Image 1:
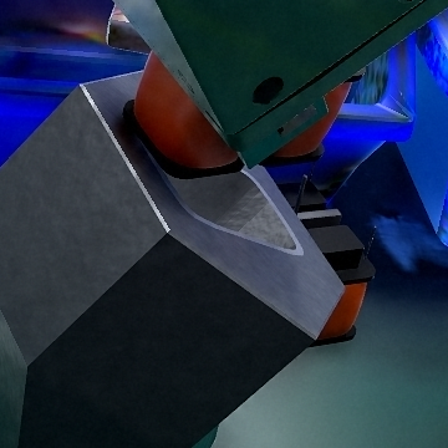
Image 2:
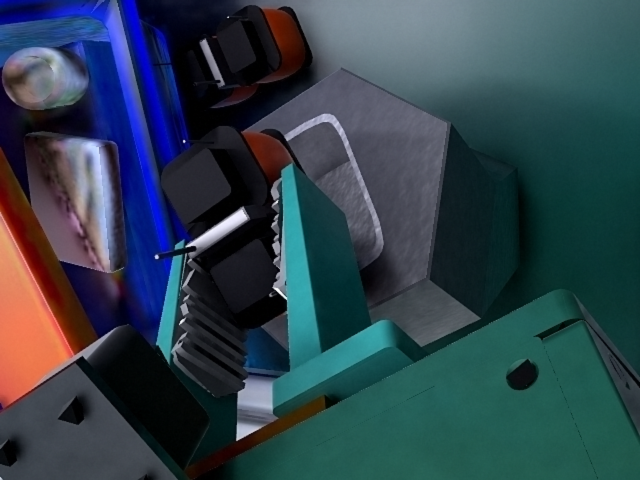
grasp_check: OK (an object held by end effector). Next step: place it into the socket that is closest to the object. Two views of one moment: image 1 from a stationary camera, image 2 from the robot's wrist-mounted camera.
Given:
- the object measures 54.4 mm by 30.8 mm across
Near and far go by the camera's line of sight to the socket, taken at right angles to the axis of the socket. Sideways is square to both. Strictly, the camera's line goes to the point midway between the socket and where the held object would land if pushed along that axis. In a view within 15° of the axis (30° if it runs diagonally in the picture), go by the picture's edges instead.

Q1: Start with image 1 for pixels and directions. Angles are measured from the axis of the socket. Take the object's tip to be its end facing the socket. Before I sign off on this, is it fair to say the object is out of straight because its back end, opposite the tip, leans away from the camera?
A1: No
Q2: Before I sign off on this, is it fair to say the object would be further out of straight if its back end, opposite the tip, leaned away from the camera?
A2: No
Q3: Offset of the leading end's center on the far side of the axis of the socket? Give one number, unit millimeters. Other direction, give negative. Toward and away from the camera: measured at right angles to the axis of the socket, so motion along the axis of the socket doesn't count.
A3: -2
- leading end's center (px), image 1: (225, 133)
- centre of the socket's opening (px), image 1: (223, 193)
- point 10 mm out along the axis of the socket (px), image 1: (249, 168)
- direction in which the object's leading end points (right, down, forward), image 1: [-0.35, 0.72, 0.60]
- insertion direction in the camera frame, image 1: [-0.70, 0.65, 0.30]
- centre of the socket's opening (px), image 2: (315, 200)
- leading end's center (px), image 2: (281, 219)
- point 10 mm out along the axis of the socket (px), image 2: (299, 189)
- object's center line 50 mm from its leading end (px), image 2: (196, 236)
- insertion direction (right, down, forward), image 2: [0.49, 0.32, 0.81]
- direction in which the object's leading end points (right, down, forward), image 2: [0.37, -0.11, 0.92]
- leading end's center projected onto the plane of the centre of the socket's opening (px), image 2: (301, 232)
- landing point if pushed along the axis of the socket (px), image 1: (193, 164)
